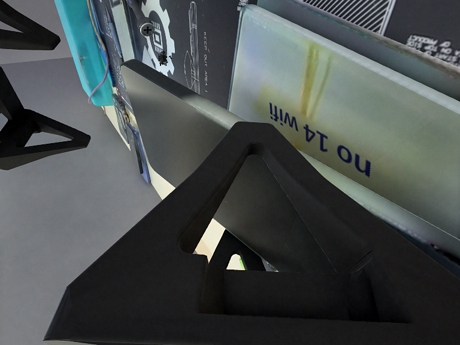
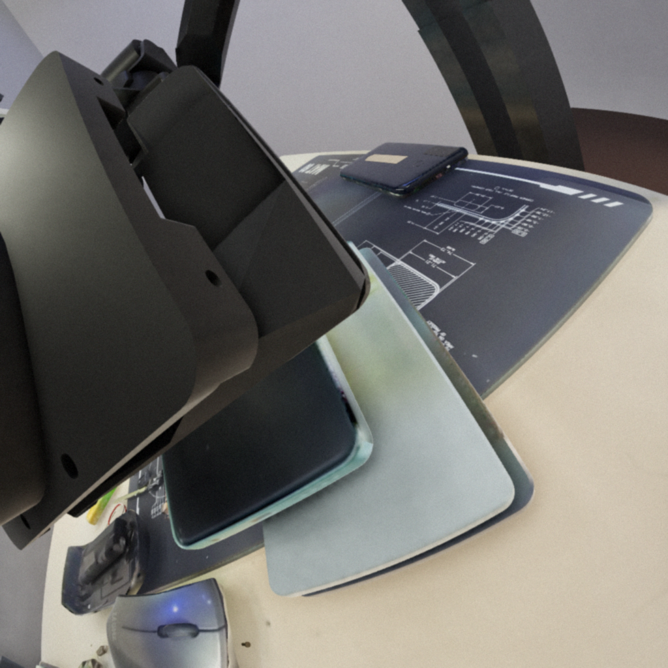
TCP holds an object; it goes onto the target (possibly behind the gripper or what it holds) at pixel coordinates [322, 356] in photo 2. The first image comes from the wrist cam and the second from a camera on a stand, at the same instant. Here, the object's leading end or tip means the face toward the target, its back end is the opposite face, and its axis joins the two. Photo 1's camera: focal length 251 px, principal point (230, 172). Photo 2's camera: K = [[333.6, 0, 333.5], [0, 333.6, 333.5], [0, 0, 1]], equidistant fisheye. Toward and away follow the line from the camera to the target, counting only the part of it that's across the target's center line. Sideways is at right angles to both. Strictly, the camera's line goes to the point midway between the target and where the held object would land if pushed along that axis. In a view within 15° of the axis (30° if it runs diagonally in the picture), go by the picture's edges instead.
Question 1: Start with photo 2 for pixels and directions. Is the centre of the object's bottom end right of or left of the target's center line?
Left
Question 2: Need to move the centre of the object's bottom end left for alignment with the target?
No
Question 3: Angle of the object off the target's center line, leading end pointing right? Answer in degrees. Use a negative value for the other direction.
+10.8
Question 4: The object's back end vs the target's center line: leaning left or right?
Left
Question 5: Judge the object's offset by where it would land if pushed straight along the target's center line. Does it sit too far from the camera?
Yes.
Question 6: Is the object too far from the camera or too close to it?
Too far from the camera, by 28.0 mm.
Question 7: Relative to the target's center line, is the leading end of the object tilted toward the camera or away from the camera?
Away
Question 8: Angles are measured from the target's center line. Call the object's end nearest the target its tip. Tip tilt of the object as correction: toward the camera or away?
As correction, the tip should be tilted 12.9° toward the camera.
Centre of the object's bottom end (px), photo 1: (249, 188)
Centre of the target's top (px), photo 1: (336, 151)
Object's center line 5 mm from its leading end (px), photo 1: (243, 193)
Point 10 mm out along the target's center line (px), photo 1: (321, 158)
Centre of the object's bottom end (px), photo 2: (224, 323)
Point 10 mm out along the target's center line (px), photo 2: (308, 340)
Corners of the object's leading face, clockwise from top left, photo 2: (170, 271), (259, 186), (387, 464), (194, 550)
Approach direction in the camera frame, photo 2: [0.51, 0.64, 0.57]
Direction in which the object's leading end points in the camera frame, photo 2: [0.52, 0.41, 0.75]
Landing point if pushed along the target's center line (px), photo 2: (264, 362)
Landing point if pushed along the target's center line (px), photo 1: (288, 170)
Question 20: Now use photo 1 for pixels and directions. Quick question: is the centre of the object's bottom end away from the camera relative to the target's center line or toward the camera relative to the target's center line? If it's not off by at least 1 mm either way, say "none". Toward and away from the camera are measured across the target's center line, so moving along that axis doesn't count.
Away
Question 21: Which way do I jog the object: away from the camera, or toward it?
toward
